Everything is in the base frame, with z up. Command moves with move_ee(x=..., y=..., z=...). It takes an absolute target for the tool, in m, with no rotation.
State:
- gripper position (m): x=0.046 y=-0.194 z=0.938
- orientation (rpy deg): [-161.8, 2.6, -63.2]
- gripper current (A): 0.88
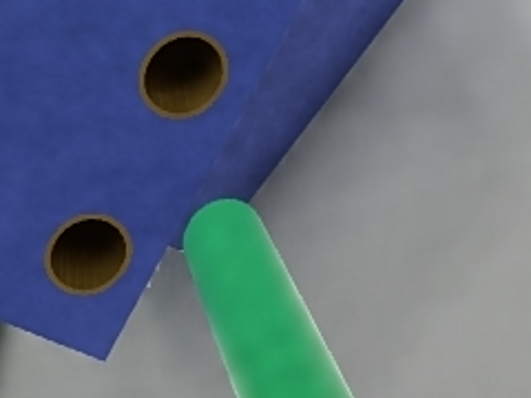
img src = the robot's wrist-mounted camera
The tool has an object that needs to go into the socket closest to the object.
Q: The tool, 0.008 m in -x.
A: move_ee(x=0.038, y=-0.194, z=0.938)
